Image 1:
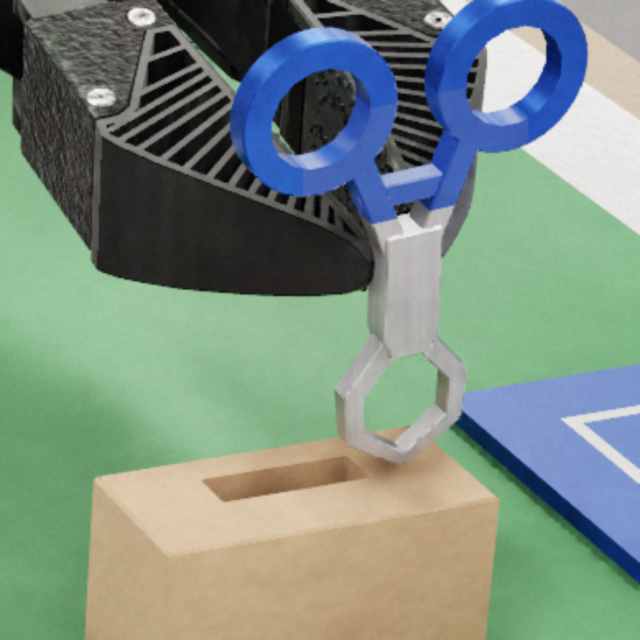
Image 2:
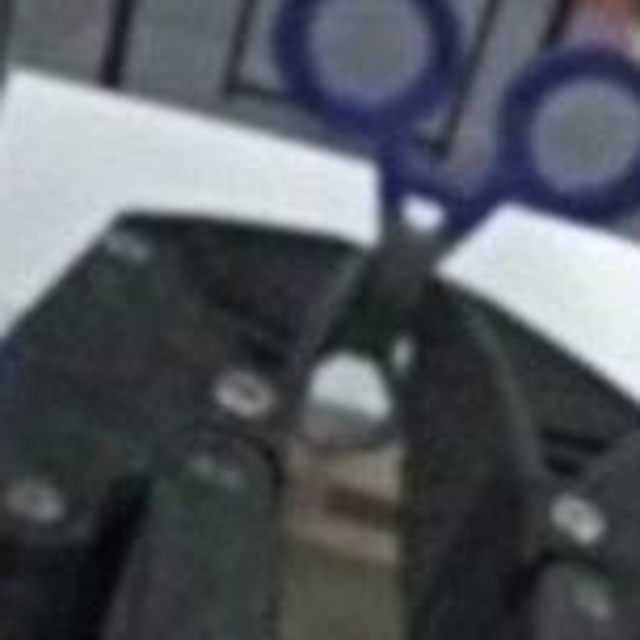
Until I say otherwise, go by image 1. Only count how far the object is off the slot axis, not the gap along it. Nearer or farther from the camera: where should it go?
nearer
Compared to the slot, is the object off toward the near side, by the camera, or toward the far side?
Toward the far side, 3.0 mm.
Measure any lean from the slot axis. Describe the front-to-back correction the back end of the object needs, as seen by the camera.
Leaning away from the camera
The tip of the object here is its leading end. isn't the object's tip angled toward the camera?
no
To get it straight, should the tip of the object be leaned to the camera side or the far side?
Lean it 6° to the camera side.
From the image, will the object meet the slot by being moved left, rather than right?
Yes
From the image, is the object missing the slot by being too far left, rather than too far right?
No
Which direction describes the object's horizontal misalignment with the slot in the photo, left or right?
Right
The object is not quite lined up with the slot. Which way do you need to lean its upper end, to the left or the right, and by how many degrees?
To the right, 3°
